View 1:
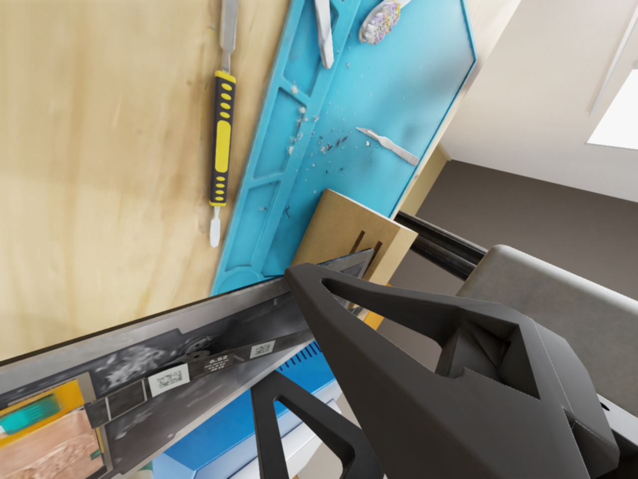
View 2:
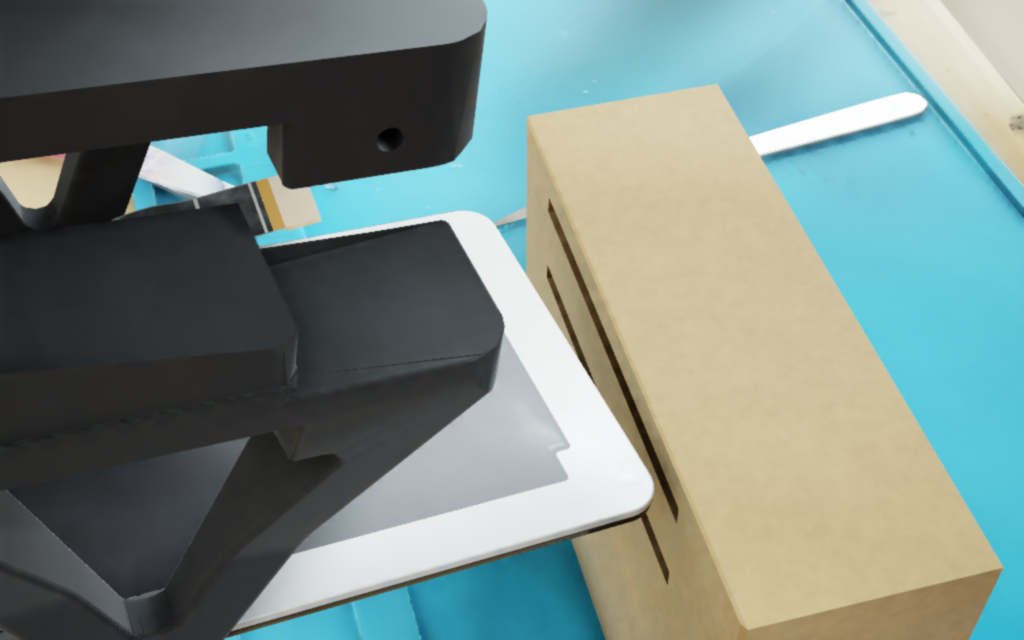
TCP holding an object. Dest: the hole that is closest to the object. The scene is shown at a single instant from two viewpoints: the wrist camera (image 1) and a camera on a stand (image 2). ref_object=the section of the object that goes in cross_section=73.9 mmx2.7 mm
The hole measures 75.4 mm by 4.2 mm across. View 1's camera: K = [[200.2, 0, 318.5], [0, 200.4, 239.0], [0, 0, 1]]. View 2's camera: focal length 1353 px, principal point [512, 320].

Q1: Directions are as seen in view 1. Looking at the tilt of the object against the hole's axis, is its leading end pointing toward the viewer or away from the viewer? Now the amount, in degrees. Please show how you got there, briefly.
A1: Leading end at [356, 286]
50 mm back along its center line: [315, 309]
If it were straight, that would be at [312, 292]
The difference has a component of 0.1 px toward the viewer
At about 1.14 px/mm, that's 0.1 / 1.14 = 0.1 mm
Its tail end leans asin(0.1 / 50) = 0° that way
=> 0°

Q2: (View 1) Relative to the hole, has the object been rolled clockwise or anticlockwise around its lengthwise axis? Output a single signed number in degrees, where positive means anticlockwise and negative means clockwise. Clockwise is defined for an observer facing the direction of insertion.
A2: 1

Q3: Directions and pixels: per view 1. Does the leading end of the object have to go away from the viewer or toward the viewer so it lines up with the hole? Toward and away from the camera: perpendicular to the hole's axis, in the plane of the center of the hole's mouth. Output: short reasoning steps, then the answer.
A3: View 1: leading end at [356, 286], hole at [358, 280]
View 2: leading end at [566, 344], hole at [606, 344]
Let g be the gap along the axis, d the offset away from view 1's camera, and s the offset downward in view 1
s ≈ 4.9 mm
In view 1 it looks 2.6 mm out along the axis: 0.53 g + 0.85 d - 0.02 s = 2.6
In view 2 it looks 6.7 mm out along the axis: 0.97 g + 0.03 d - 0.23 s = 6.7
Solving: g = 8.1 mm, d = -1.9 mm
=> Away

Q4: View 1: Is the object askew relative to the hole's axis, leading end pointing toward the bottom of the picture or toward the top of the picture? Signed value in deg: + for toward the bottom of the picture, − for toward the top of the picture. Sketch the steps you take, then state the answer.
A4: Leading end at [356, 286]
50 mm back along its center line: [315, 309]
If it were straight, that would be at [312, 292]
The difference has a component of 17.4 px toward the bottom of the picture
At about 1.68 px/mm, that's 17.4 / 1.68 = 10.4 mm
Its tail end leans asin(10.4 / 50) = 12° that way, so its leading end points toward the top of the picture
=> -12

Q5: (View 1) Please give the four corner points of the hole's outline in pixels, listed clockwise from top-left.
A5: [378, 240], [382, 243], [340, 316], [337, 312]

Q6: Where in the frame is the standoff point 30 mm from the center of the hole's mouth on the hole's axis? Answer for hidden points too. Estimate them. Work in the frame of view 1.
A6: [336, 282]

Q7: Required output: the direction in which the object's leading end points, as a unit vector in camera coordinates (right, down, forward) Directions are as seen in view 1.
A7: [0.64, -0.10, 0.76]

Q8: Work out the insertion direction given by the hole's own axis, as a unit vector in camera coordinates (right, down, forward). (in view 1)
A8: [0.68, 0.10, 0.72]

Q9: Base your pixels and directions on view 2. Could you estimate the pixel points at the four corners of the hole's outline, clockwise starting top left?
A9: [548, 195], [679, 508], [676, 524], [548, 211]

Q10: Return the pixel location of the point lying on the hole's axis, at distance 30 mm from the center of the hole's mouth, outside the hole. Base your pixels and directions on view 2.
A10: [440, 377]

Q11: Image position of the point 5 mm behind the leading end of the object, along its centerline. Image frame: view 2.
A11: [540, 350]

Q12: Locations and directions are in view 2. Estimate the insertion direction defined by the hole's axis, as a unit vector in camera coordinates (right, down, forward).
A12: [0.97, -0.19, 0.17]

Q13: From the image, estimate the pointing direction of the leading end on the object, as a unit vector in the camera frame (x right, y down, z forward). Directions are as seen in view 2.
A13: [0.91, -0.20, 0.37]

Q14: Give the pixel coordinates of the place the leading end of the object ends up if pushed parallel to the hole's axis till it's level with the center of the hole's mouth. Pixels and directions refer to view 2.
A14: [611, 335]

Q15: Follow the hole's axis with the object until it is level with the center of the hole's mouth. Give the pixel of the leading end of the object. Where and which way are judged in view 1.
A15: [361, 286]

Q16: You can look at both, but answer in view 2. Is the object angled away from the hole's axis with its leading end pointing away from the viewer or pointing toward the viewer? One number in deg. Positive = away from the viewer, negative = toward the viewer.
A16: 12

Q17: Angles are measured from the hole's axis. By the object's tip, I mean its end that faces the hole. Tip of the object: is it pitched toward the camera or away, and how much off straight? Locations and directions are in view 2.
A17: Away, 12°
